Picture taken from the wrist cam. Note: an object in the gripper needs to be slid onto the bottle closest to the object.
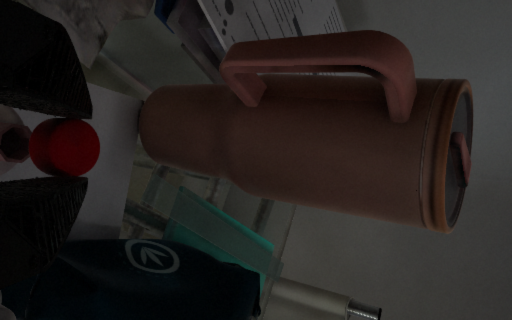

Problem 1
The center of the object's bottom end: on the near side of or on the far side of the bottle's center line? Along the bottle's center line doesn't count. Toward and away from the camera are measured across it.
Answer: Near side
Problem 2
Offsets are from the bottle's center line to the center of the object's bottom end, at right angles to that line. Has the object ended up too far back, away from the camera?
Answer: No
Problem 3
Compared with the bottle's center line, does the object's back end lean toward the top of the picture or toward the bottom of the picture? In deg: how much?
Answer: 4° up
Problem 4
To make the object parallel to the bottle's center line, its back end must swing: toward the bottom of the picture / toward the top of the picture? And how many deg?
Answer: 4° down
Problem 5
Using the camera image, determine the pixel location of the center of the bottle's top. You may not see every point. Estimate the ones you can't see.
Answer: (17,143)
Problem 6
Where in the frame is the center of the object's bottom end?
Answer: (55,146)
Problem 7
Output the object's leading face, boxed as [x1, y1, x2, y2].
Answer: [26, 118, 80, 175]
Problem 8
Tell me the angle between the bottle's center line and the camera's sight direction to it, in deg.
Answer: 29
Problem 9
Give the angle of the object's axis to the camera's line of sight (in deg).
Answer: 31
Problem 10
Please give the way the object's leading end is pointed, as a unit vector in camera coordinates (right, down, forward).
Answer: [-0.82, -0.04, 0.57]
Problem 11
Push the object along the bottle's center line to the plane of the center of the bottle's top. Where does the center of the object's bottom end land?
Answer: (12,140)
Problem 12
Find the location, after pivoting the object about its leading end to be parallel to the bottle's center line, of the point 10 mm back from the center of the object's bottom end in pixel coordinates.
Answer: (69,149)
